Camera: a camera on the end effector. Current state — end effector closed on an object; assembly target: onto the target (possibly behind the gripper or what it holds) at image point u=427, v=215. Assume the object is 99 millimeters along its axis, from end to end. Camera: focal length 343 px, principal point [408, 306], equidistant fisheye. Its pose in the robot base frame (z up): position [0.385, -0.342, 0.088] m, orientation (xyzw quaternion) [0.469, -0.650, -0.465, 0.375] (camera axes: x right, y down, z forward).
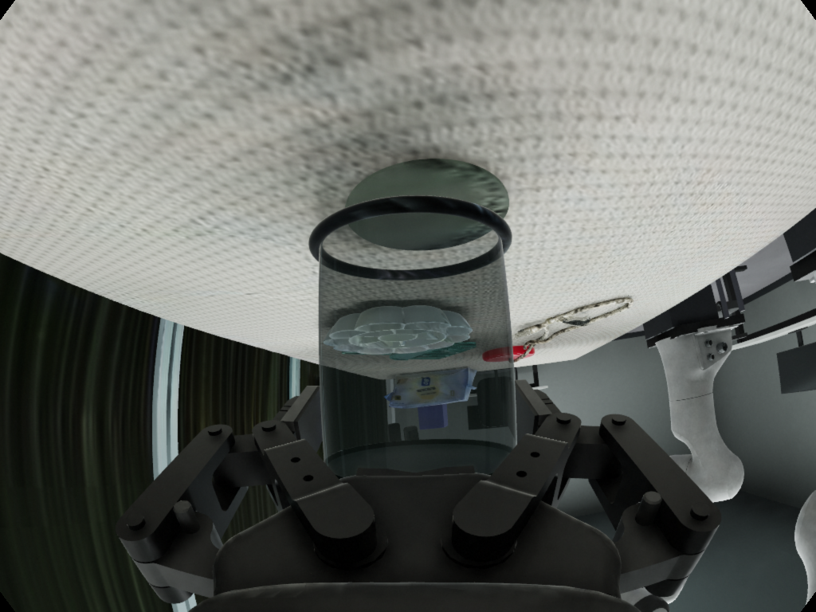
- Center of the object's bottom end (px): [409, 241]
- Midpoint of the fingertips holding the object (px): [416, 401]
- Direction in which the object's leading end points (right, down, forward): [-0.04, -0.98, 0.20]
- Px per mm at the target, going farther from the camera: 1.1

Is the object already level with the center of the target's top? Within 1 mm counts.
No
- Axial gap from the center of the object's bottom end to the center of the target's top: 13 mm
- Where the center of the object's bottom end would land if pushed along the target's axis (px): [408, 216]

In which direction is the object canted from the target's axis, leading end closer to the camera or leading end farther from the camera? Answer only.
Closer

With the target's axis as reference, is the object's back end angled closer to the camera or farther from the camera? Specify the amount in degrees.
4.8 degrees farther

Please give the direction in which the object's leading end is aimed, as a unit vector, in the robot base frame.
[0.08, -0.03, -1.00]

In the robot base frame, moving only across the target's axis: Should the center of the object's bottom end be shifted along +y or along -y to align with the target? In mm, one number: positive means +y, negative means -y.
-9

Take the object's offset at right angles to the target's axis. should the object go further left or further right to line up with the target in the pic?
further right

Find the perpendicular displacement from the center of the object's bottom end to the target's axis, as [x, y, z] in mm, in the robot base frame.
[-2.2, -9.0, 0.0]

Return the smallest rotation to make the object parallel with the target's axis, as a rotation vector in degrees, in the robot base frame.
[2, 4, 0]

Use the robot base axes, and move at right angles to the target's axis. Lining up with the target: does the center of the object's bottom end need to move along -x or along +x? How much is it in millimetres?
2 mm -x

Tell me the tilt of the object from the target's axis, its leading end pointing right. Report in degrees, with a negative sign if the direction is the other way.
0.7
